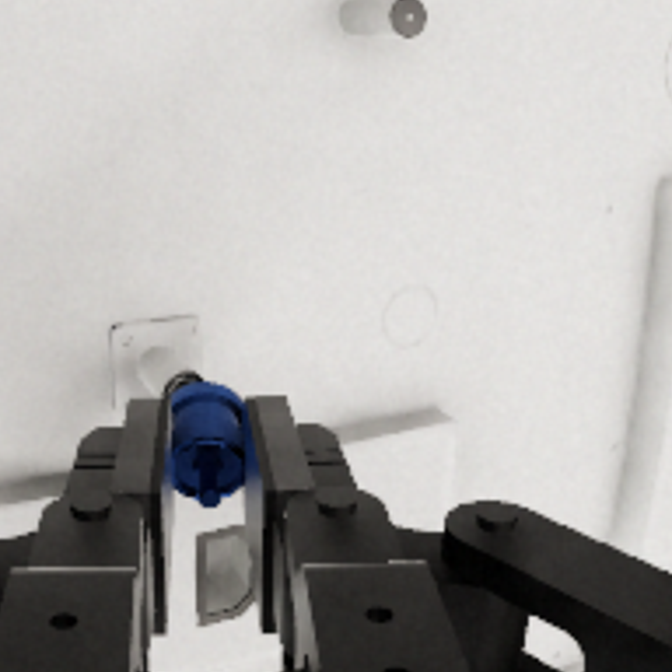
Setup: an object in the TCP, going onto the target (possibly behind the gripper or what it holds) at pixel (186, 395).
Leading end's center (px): x=205, y=414
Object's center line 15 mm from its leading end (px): x=207, y=470
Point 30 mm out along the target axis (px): x=255, y=467
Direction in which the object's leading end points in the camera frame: [-0.01, -0.48, 0.88]
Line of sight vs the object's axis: 36°
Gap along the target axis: 4 mm
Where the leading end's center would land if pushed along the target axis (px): x=196, y=406
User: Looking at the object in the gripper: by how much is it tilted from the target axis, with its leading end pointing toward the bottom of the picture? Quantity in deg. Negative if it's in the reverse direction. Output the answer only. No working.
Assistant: -13
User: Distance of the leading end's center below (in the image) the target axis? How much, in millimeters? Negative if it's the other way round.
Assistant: 2
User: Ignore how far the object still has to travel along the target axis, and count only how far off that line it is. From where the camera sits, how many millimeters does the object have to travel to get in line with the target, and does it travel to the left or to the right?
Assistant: 2 mm, to the left
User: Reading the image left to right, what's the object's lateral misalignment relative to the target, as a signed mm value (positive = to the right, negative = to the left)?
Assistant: +2 mm
